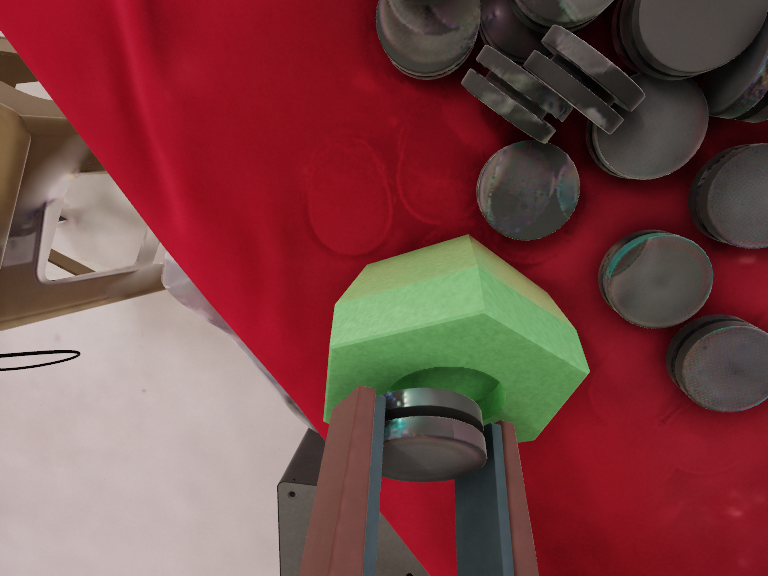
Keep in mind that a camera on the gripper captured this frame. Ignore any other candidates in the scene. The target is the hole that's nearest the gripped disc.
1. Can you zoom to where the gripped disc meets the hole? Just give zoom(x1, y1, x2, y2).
zoom(250, 200, 600, 550)
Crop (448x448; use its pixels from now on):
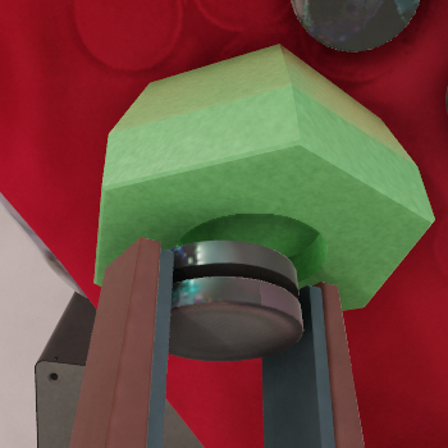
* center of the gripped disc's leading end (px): (219, 276)
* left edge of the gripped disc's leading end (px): (144, 278)
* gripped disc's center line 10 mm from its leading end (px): (221, 321)
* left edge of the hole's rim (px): (174, 258)
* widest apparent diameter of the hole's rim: 153 px
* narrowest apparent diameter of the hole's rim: 79 px
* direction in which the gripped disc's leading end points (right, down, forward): [0.02, -0.76, 0.65]
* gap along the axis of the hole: 8 mm
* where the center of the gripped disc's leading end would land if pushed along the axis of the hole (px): (218, 243)
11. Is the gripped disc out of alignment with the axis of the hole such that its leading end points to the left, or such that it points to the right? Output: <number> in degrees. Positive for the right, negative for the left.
0.0
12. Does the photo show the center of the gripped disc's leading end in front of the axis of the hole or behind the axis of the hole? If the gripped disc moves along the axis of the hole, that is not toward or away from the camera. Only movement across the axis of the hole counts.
in front
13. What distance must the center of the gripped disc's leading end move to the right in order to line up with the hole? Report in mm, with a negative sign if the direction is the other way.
7
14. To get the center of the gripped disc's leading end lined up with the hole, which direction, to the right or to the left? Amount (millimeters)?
7 mm right
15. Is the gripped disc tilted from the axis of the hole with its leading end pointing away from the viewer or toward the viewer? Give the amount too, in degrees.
3.3° toward
